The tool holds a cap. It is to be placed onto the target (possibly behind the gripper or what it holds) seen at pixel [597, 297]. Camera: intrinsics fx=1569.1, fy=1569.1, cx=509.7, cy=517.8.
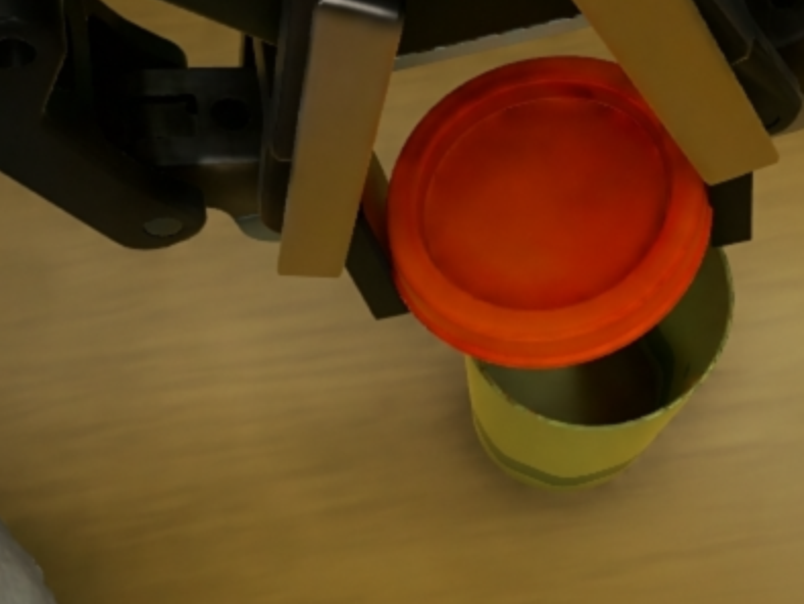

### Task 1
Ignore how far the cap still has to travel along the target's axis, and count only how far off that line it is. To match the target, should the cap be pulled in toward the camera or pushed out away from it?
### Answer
Pulled in
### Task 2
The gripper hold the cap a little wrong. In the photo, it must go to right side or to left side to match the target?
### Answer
Right side
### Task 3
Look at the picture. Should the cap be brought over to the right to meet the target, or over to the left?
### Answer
right
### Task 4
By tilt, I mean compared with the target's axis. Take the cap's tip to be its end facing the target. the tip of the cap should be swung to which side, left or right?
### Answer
left
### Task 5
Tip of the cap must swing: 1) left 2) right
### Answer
1
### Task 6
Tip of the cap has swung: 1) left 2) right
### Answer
2
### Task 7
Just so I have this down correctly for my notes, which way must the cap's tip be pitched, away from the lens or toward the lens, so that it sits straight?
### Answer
Away
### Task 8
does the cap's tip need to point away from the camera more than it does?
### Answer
yes
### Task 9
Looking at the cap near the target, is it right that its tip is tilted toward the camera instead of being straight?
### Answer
Yes
